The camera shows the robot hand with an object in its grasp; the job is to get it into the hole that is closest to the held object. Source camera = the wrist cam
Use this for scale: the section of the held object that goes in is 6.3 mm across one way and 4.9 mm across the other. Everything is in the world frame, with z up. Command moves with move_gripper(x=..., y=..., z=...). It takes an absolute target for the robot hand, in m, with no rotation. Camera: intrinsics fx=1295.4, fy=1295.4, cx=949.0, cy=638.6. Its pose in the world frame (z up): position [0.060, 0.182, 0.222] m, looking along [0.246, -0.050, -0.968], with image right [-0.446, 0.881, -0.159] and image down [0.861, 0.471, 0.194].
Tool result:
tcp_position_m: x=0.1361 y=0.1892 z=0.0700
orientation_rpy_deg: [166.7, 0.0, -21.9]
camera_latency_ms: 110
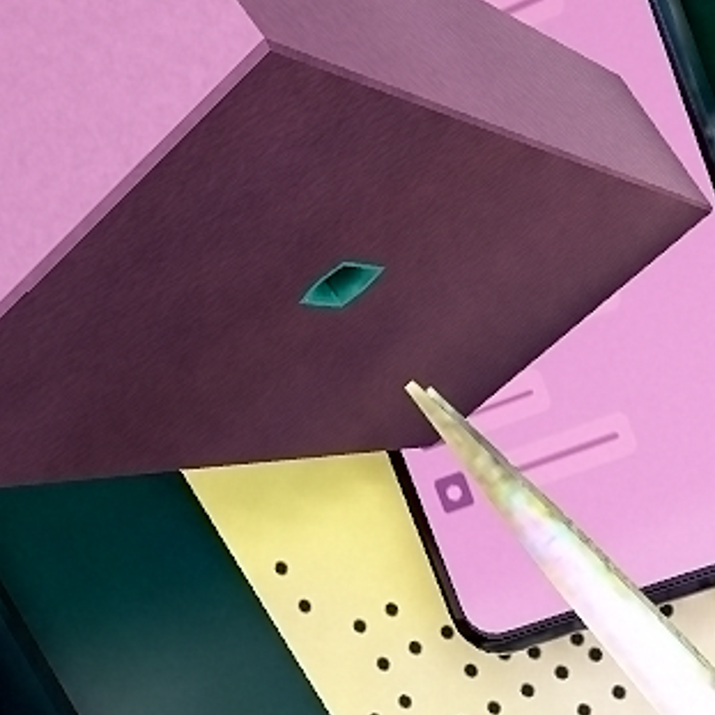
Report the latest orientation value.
[166.7, 0.0, -21.9]

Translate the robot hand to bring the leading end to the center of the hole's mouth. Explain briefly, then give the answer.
Now at x=0.1361 y=0.1892 z=0.0700
Move by x=-0.0081 y=-0.0098 z=0.0057
x: 0.1361 - 0.0081 = 0.1280
y: 0.1892 - 0.0098 = 0.1794
z: 0.0700 + 0.0057 = 0.0757
=> move_gripper(x=0.1280, y=0.1794, z=0.0757)
